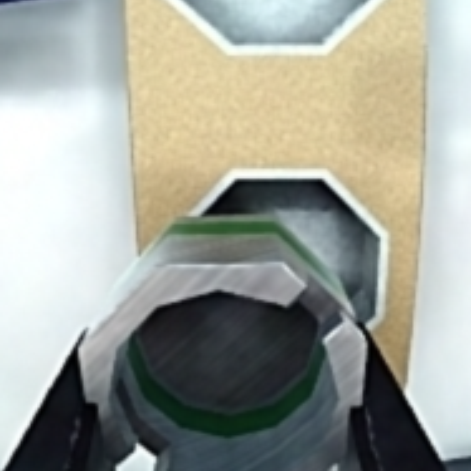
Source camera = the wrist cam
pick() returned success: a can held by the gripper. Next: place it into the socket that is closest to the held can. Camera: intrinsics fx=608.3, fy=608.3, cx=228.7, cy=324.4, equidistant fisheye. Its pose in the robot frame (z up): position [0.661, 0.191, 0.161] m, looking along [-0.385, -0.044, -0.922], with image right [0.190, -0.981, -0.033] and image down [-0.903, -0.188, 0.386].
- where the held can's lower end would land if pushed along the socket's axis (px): (230, 290)
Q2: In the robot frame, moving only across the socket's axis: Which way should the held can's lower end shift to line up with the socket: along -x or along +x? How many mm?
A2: +x, 4.9 mm
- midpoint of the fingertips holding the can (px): (225, 343)
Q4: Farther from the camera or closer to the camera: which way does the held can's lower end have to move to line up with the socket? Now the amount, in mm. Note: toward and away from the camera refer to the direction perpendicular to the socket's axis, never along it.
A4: closer, 2.6 mm
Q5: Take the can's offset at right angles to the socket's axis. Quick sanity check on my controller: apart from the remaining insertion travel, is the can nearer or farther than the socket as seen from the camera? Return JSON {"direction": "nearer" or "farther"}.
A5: {"direction": "farther"}
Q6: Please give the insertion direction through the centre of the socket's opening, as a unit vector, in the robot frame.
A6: [0.00, 0.00, -1.00]
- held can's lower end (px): (227, 321)
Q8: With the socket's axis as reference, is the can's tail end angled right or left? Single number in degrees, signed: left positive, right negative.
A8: 0
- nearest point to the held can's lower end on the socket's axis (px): (283, 308)
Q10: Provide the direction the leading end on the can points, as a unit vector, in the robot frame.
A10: [0.00, 0.01, -1.00]
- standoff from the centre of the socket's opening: 18.0 mm
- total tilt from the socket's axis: 0°
